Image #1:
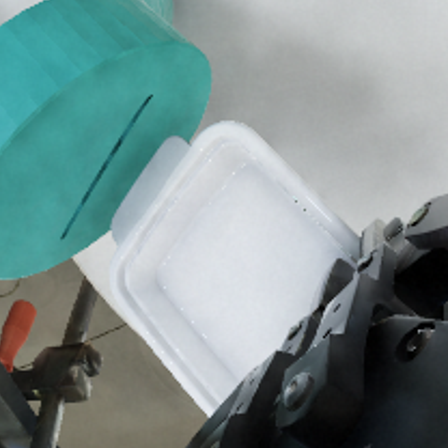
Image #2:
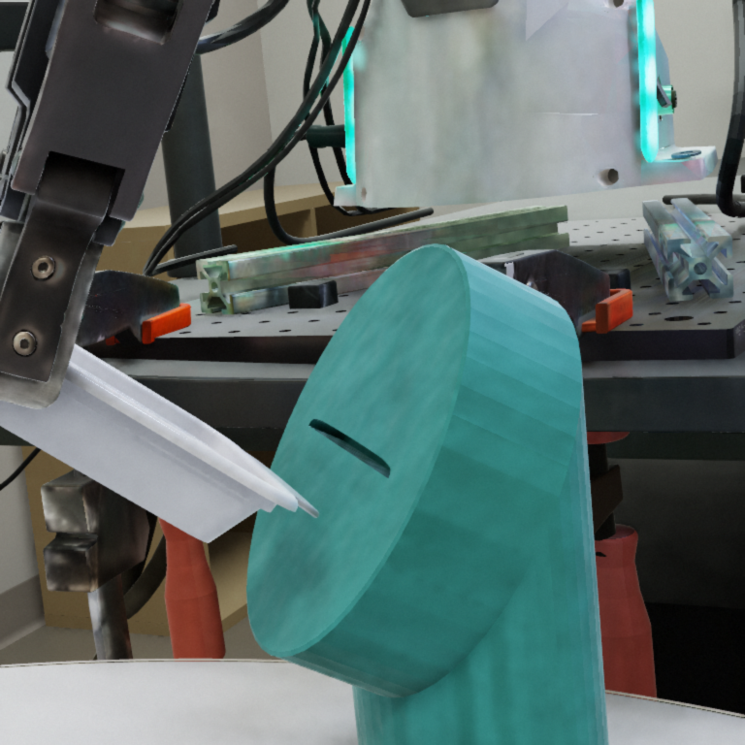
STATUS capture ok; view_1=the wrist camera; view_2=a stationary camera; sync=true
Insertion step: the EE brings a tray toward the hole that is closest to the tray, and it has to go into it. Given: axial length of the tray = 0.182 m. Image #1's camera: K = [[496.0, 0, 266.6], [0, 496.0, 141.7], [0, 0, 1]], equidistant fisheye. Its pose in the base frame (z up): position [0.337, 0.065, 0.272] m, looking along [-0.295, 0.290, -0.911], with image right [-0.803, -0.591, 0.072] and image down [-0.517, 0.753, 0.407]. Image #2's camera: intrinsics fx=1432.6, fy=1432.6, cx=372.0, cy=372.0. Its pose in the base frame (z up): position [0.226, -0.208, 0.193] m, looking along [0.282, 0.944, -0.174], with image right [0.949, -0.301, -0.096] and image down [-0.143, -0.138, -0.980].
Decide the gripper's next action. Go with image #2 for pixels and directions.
Tilt the tray's rear end 8° toward the bottom of the picture, pivoting on its leading end. Shift the tray 19 mm toward the top of the picture and 2 mm nearer to the camera. Then guide it straight in.
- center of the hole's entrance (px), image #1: [99, 174]
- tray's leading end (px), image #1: [137, 179]
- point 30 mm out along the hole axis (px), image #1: [151, 229]
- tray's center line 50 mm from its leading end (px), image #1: [212, 271]
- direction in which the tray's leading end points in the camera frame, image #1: [-0.66, -0.66, 0.35]
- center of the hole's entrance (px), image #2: [347, 443]
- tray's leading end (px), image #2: [299, 497]
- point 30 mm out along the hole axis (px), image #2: [251, 402]
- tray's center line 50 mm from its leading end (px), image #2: [145, 405]
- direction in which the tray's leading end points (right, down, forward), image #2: [0.79, 0.52, 0.32]
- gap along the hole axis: 6 mm
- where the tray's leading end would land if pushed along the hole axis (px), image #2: [318, 505]
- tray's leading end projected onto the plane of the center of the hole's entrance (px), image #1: [128, 169]

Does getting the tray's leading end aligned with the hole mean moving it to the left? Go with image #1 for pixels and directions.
yes

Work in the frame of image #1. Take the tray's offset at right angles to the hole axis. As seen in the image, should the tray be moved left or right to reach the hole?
Left
